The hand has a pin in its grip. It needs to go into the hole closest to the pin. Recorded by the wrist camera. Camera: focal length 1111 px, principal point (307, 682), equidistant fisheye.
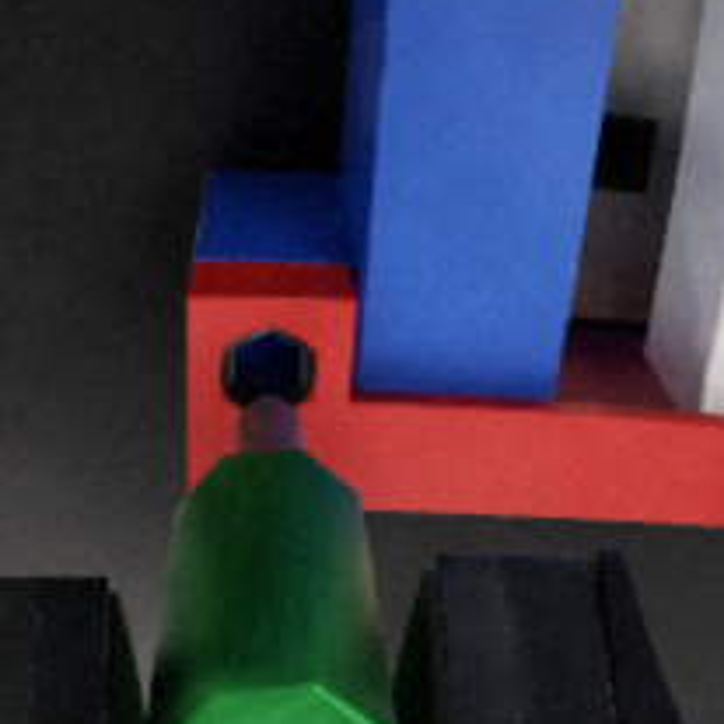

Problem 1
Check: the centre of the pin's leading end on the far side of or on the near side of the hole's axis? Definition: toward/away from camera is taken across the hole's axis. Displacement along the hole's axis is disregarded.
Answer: far side

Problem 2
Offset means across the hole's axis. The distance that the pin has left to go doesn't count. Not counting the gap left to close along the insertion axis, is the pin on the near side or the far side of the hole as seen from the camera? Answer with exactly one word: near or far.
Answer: far

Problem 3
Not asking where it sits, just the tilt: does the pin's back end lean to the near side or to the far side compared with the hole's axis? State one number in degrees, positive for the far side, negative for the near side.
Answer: -5.3
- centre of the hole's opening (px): (268, 373)
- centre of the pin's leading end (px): (269, 407)
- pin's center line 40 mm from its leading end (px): (271, 649)
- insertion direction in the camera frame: [-0.03, -0.68, 0.74]
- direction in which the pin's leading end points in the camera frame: [-0.03, -0.60, 0.80]
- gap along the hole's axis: 3.1 mm
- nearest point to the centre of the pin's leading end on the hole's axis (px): (268, 387)
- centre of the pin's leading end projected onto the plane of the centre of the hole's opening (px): (269, 392)
